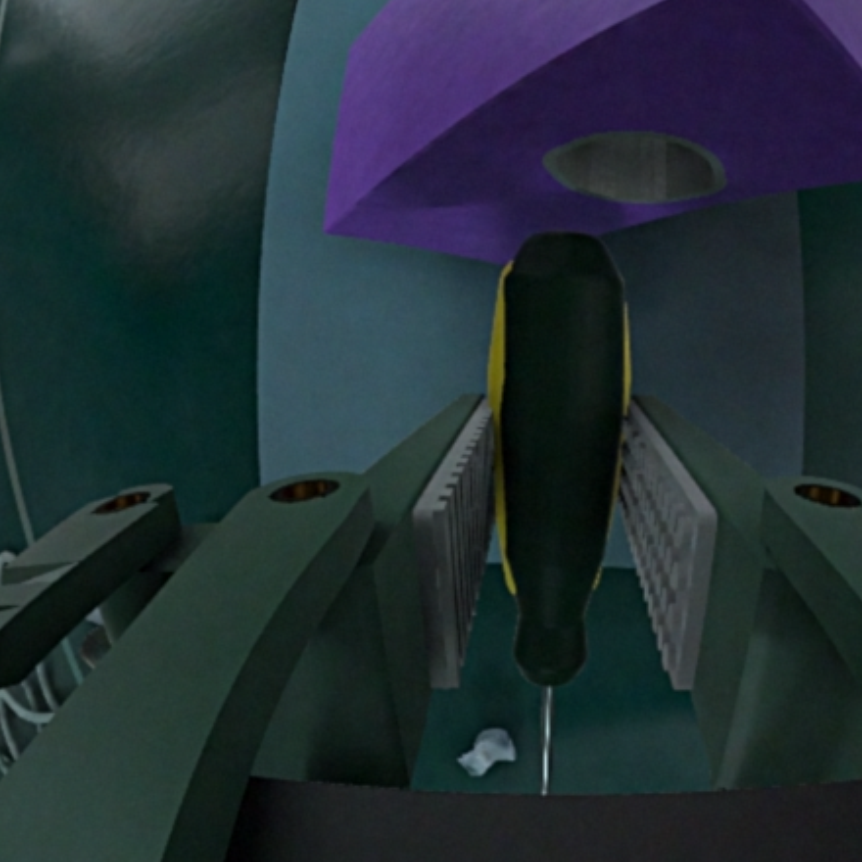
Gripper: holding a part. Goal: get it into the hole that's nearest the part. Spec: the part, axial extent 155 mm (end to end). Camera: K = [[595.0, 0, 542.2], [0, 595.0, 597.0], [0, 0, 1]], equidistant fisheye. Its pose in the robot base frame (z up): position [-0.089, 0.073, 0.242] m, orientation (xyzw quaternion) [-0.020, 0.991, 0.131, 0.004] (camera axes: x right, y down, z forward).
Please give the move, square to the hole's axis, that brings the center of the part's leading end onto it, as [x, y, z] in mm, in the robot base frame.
[-12.2, 0.0, 7.0]
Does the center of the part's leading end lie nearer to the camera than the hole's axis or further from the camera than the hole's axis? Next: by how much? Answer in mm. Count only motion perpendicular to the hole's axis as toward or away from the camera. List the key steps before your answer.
Leading end at [564, 231], hole at [636, 171]
Gap along the axis ≈ 10.7 mm
Pushed straight in, it lands at [566, 181]
Its miss has a component of 13.7 px further from the camera
Scale that way ≈ 2.2 px/mm
Offset = 13.7 / 2.2 = 6.2 mm
Final answer: Further, 6.2 mm
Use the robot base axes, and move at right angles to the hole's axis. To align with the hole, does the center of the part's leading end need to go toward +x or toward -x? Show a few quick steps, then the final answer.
Move to the right ≈ 12.7 mm, along [-1.00, 0.00, 0.07]
Move further from the camera ≈ -6.2 mm, along [-0.07, 0.00, -1.00]
x: 12.7 × -1.0 + -6.2 × -0.07 = -12.3 mm
Final answer: -x
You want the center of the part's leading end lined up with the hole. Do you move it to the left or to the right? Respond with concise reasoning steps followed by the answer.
Leading end at [564, 231], hole at [636, 171]
Gap along the axis ≈ 10.7 mm
Pushed straight in, it lands at [566, 181]
Its miss has a component of 70.1 px to the left
Scale that way ≈ 5.52 px/mm
Offset = 70.1 / 5.52 = 12.7 mm
Final answer: Right
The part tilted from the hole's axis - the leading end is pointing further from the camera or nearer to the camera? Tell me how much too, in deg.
Nearer, 9°
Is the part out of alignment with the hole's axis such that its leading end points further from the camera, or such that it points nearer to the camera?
Nearer
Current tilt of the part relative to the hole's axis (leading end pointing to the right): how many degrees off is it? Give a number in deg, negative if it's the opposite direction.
0
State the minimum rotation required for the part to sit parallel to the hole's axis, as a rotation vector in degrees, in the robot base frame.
[9, 0, 0]
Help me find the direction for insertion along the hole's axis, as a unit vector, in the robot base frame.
[0.00, -1.00, 0.00]
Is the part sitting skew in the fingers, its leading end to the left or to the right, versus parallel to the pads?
Right
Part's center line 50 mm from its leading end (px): [555, 488]
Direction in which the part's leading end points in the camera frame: [0.03, -0.91, -0.41]
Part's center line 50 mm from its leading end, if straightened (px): [553, 495]
